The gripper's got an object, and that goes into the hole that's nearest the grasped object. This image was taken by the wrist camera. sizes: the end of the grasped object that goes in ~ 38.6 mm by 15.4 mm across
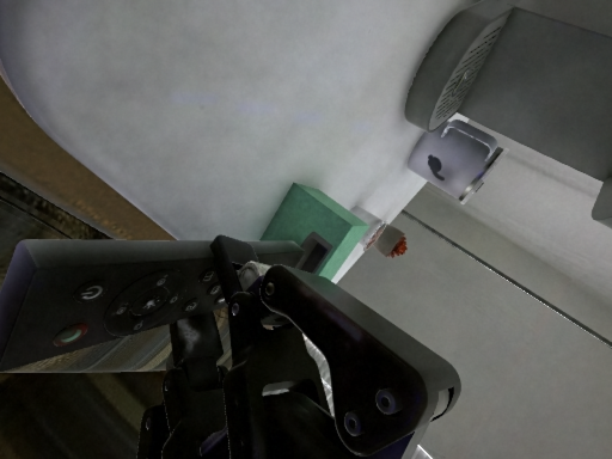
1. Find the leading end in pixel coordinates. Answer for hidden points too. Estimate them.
(286, 265)
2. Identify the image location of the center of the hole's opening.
(304, 264)
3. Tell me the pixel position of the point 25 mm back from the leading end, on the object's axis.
(267, 268)
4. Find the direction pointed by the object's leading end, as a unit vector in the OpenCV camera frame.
[0.46, 0.04, 0.89]
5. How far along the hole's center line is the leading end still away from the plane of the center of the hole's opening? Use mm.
2.0 mm
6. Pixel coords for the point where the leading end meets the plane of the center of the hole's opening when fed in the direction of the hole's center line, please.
(287, 265)
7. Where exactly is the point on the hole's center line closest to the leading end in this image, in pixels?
(303, 264)
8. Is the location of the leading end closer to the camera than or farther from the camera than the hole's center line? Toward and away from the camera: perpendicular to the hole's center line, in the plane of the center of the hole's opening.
farther
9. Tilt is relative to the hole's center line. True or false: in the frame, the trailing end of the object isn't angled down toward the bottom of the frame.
True
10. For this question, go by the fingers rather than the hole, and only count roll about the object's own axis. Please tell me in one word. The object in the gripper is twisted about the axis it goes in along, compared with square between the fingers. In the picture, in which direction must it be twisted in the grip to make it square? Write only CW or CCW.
CW
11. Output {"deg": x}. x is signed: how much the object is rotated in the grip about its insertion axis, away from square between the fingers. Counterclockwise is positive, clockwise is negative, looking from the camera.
{"deg": 9}
